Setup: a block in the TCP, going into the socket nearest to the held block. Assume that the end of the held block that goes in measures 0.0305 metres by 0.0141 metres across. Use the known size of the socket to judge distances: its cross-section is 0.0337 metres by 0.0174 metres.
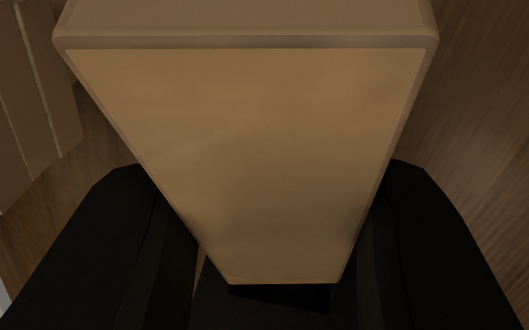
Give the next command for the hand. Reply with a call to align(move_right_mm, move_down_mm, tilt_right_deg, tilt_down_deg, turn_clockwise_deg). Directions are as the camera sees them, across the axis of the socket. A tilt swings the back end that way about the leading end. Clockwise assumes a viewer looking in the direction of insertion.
align(0.2, 0.6, 1, 1, 11)
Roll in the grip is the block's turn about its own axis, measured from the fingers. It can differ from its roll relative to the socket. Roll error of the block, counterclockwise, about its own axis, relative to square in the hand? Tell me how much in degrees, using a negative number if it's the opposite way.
1
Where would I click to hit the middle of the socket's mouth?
[284, 276]
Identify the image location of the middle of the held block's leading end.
[284, 258]
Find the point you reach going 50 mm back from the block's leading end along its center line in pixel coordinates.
[277, 184]
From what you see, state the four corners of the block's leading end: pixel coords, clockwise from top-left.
[232, 234], [336, 233], [339, 284], [228, 285]
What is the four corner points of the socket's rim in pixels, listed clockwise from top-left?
[241, 240], [339, 259], [331, 315], [227, 293]
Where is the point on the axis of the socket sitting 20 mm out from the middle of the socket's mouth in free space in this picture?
[284, 261]
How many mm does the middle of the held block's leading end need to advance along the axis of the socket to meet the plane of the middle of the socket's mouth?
Unclear when looking along the axis: roughly 10 to 24 mm. A side view would help.
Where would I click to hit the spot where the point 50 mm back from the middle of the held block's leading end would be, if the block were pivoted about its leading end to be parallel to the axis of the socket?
[284, 188]
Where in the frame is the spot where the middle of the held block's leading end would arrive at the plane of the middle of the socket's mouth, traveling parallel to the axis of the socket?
[284, 274]
